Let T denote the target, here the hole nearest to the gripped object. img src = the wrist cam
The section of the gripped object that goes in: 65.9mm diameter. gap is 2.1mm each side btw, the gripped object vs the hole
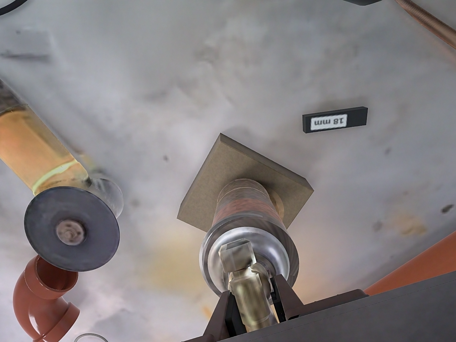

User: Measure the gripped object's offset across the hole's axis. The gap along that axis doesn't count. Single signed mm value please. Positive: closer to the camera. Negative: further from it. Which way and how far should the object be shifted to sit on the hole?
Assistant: -17.9

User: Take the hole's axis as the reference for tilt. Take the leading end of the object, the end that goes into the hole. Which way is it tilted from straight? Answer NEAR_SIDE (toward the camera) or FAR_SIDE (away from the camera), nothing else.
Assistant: FAR_SIDE

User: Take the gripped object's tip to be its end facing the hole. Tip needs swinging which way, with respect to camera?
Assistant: Toward the camera.

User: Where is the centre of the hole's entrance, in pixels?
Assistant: [251, 213]

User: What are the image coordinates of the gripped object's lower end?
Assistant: [243, 204]

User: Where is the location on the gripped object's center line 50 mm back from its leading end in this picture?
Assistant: [245, 215]

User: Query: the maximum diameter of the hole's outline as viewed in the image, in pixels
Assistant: 55 px

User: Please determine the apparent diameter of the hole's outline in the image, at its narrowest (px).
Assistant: 49 px

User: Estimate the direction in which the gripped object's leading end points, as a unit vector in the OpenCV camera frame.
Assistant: [0.02, -0.13, 0.99]

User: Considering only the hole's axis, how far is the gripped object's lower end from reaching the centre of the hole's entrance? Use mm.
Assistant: Hard to tell at this size: probably 0 to 16 mm. A closer look would help.

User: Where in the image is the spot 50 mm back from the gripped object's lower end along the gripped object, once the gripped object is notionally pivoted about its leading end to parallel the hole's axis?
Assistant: [246, 225]

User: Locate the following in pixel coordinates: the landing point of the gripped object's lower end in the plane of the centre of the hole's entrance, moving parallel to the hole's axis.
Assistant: [243, 202]
